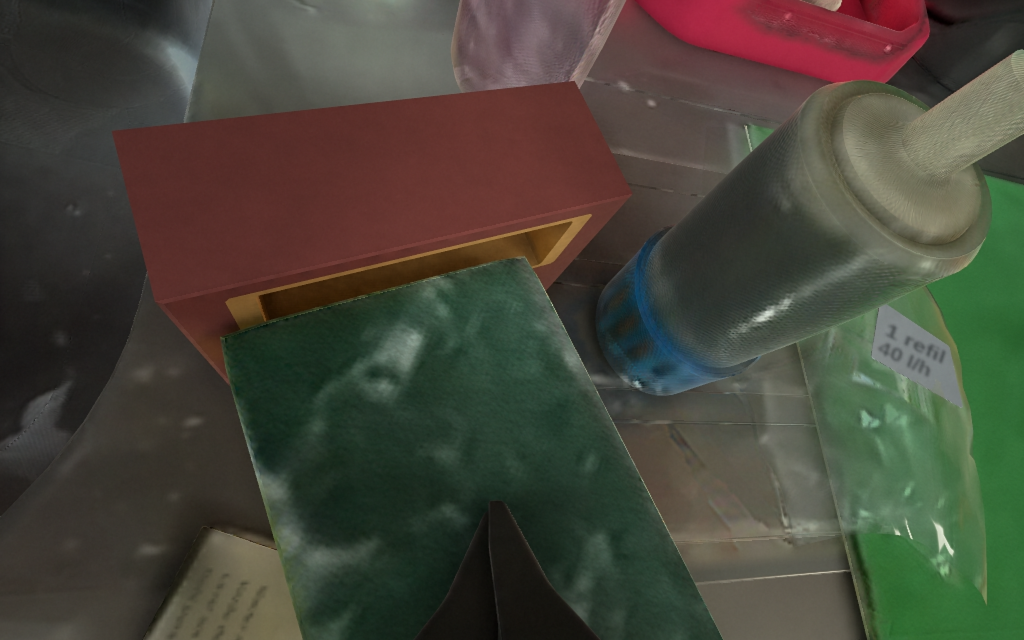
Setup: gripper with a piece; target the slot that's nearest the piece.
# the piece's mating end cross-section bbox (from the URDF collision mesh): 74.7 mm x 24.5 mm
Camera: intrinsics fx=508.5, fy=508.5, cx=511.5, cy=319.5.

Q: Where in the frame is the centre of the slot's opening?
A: [427, 277]

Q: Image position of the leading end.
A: [387, 307]

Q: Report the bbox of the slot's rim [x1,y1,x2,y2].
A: [254, 220, 574, 337]

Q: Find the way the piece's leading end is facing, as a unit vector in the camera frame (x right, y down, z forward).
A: [-0.41, -0.87, 0.28]

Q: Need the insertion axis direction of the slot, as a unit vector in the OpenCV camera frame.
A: [-0.38, -0.90, 0.22]

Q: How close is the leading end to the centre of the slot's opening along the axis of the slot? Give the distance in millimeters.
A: 2 mm

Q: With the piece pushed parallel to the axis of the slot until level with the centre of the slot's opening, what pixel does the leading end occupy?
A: [384, 301]

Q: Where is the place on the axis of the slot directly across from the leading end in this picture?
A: [429, 283]

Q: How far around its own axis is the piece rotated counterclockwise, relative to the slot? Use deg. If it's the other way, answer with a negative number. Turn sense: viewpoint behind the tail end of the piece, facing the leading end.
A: -1

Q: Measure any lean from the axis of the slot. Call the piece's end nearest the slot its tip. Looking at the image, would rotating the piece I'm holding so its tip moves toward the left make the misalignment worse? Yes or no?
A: Yes

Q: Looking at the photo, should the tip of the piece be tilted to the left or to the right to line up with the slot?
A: To the right.

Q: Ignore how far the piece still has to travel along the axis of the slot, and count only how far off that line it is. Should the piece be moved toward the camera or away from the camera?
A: toward the camera

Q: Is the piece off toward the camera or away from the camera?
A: away from the camera

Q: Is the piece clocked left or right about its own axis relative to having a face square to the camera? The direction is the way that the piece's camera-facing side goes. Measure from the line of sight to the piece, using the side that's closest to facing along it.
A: right

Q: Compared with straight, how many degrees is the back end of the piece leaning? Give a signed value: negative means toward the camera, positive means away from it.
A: -4°

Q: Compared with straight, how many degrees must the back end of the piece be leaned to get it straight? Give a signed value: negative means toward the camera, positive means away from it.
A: +4°

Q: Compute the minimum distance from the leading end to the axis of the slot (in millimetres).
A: 14 mm
